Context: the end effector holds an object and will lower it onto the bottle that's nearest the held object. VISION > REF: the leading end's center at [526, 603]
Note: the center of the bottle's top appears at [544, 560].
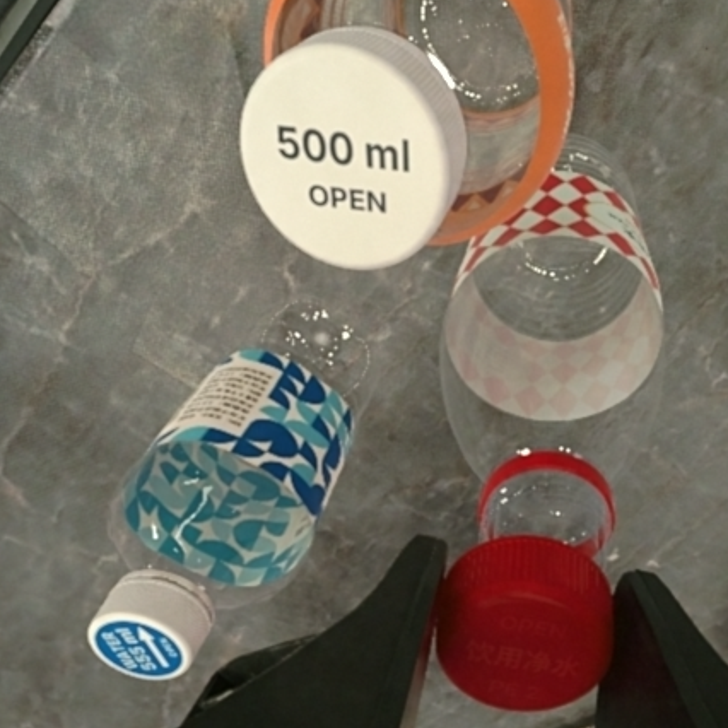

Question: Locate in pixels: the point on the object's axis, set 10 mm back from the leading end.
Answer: [524, 646]
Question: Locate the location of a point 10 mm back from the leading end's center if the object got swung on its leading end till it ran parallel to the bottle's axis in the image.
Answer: [523, 649]
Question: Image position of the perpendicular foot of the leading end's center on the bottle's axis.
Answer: [541, 634]
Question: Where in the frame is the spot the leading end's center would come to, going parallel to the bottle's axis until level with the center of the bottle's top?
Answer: [531, 529]
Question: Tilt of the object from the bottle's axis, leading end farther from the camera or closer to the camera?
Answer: Farther
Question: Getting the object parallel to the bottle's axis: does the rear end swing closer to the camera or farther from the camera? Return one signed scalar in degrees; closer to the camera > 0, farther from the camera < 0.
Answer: -3.7
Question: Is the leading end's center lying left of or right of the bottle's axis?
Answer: Left
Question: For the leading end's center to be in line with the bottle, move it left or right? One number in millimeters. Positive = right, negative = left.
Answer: 3
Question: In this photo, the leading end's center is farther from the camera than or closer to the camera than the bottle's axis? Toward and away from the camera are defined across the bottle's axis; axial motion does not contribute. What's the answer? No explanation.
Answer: Closer
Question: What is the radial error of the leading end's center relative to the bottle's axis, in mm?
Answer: 8 mm
